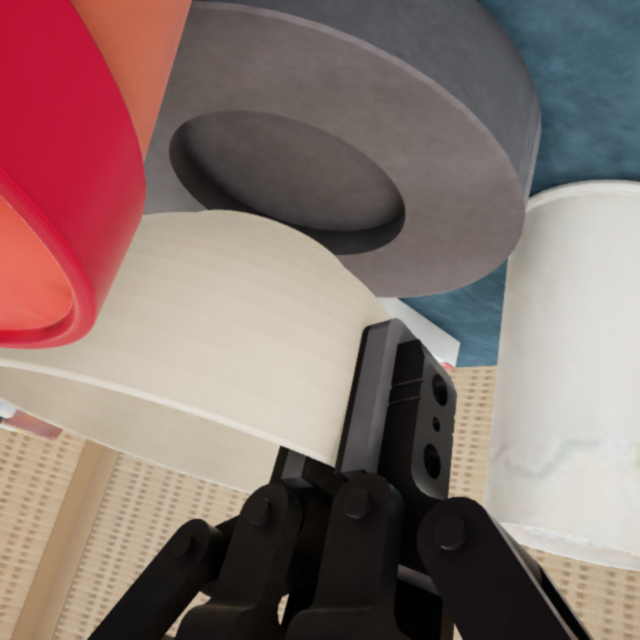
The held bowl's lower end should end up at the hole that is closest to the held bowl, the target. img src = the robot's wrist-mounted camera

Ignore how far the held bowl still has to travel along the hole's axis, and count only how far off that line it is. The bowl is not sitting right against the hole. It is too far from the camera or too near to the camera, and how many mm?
Too near to the camera, by 16.9 mm.
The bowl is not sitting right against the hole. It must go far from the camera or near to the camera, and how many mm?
Far from the camera, by 16.9 mm.
